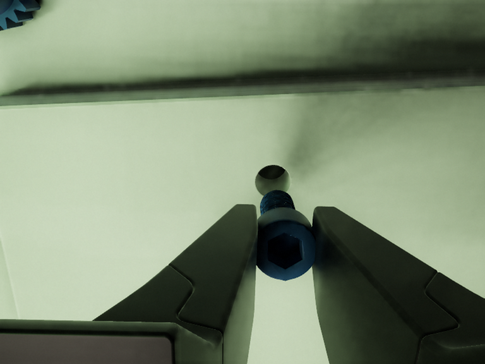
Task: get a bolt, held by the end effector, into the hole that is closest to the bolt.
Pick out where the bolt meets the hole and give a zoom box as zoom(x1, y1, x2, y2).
zoom(200, 130, 340, 270)
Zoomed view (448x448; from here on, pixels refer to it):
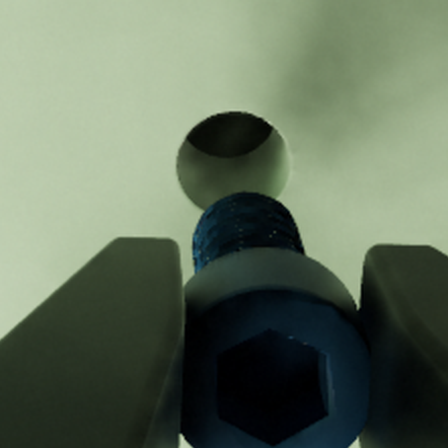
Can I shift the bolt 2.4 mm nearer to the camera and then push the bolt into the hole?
No. Tilt the bolt's tail end 5° further from the camera, pivoting on its leading end. Then make that move, and guide it straight in.
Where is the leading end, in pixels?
(245, 241)
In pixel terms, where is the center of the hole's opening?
(233, 165)
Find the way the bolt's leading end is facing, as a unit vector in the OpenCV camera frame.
[0.01, -0.27, 0.96]
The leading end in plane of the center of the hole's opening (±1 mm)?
no
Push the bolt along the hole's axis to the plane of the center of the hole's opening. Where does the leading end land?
(239, 192)
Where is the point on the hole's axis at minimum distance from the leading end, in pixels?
(239, 212)
